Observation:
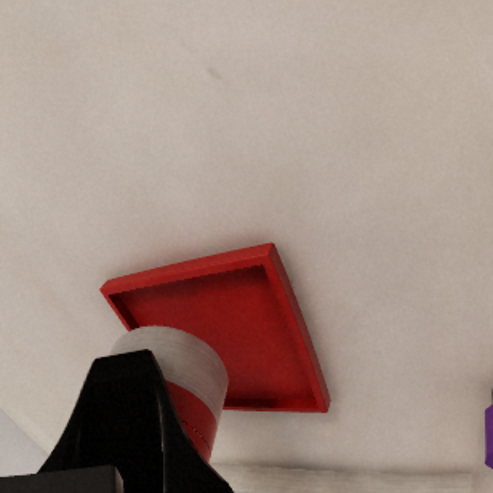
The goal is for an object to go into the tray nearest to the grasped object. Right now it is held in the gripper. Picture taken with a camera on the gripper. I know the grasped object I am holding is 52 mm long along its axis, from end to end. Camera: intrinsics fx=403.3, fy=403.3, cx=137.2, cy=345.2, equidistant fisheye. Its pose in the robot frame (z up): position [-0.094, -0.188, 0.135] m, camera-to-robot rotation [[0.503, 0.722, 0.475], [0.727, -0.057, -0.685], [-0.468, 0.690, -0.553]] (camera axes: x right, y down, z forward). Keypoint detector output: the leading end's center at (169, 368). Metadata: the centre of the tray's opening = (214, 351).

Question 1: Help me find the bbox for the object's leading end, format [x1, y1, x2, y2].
[114, 324, 227, 404]

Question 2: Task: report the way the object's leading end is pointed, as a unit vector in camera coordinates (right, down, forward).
[0.31, -0.70, 0.64]

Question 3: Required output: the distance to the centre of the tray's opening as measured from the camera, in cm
18.9 cm

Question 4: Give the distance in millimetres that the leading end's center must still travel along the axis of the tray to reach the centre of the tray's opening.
22 mm

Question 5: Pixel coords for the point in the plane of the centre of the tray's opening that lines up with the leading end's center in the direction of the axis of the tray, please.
(190, 333)

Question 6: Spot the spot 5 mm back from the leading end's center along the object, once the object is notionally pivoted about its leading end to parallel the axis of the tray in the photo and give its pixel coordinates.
(164, 376)

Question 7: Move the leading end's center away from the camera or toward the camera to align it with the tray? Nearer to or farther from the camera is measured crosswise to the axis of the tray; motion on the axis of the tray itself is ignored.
away

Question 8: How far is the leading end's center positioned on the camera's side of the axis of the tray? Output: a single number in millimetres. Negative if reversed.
3

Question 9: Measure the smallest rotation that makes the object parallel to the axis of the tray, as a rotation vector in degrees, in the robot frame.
[10, -3, 0]

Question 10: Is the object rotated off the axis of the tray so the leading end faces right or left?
left

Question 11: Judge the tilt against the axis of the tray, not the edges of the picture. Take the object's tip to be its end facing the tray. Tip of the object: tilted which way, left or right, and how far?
8.8° to the left

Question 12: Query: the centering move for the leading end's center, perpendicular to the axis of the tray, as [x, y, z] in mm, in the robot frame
[12.4, 7.4, 0.0]

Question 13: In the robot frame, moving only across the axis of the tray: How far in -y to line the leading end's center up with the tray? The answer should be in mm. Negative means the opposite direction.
-7

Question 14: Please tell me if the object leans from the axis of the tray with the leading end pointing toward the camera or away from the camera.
away

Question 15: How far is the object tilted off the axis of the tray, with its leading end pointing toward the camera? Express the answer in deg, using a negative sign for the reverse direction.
-5.1
